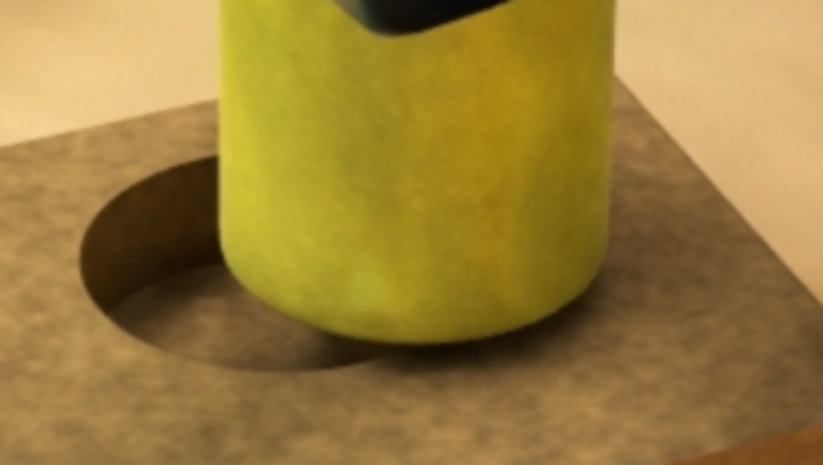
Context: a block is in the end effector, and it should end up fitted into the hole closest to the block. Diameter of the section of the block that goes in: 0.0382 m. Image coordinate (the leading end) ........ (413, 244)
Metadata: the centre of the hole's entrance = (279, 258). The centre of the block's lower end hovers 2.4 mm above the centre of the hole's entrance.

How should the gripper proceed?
Move the block 13.1 mm to the left and 0.6 mm further from the camera. Then guide it straight in.

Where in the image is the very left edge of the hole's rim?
(78, 254)

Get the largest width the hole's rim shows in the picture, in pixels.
401

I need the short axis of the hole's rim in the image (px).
221

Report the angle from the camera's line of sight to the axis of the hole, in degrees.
56

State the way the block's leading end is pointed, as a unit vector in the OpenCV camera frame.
[-0.01, 0.85, 0.53]

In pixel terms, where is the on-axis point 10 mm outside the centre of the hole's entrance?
(280, 173)

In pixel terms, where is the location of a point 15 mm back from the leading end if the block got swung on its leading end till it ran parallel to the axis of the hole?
(416, 115)

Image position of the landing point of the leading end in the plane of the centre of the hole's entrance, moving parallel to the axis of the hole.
(412, 264)
